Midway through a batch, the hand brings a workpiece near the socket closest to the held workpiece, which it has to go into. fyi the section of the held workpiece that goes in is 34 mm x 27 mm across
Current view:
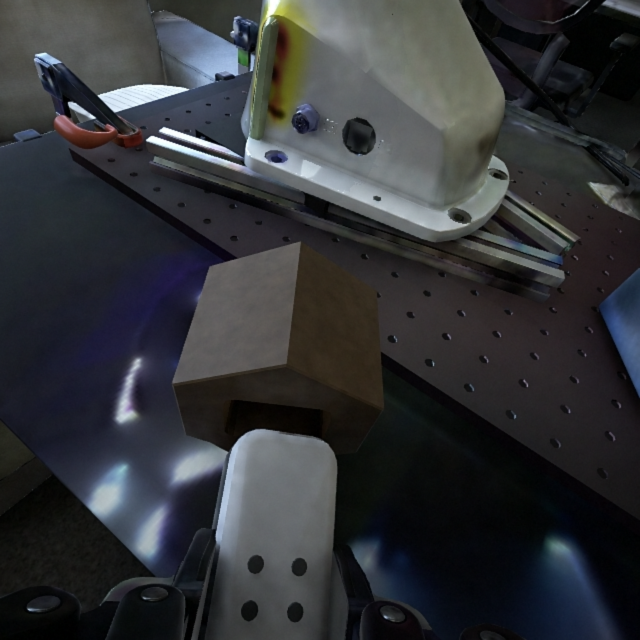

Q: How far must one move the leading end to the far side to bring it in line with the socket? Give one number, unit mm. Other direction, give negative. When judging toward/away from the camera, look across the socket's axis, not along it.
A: 6.3
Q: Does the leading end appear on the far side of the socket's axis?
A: No
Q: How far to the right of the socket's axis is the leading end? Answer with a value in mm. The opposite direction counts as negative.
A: 2.7
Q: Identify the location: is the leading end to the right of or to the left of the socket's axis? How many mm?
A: 2.7 mm right
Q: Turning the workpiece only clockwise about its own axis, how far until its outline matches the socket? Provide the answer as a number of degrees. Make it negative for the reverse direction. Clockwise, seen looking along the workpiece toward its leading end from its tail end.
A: -9.7
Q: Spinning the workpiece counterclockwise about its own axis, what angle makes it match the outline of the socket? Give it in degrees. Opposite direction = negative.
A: 9.7
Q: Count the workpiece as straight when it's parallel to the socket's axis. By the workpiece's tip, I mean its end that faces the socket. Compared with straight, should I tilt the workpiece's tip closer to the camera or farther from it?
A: Farther from the camera.
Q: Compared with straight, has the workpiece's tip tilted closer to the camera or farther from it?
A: Closer to the camera.
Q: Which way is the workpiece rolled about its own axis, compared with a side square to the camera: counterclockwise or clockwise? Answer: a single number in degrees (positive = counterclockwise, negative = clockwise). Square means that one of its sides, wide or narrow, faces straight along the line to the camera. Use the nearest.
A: -12.0
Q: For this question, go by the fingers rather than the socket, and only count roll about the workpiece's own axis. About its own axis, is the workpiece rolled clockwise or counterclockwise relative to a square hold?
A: Clockwise
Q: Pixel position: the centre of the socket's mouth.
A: [275, 423]
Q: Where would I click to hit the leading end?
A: [282, 438]
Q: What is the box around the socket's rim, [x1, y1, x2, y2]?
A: [222, 398, 334, 445]
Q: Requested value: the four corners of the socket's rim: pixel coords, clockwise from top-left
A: [222, 398], [334, 411], [320, 445], [224, 435]
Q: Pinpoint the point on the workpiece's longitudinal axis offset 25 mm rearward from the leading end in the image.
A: [272, 520]
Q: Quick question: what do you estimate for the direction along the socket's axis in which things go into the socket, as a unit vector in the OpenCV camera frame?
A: [0.05, -0.77, 0.63]
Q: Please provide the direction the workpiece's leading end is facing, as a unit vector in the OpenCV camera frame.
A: [0.08, -0.88, 0.47]
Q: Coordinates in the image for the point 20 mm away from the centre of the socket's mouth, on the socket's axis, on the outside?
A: [269, 480]
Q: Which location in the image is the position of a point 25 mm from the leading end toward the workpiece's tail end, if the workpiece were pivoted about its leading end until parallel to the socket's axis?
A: [273, 518]
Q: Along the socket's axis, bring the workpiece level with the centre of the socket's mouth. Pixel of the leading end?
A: [284, 417]
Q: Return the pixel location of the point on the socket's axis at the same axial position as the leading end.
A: [273, 444]
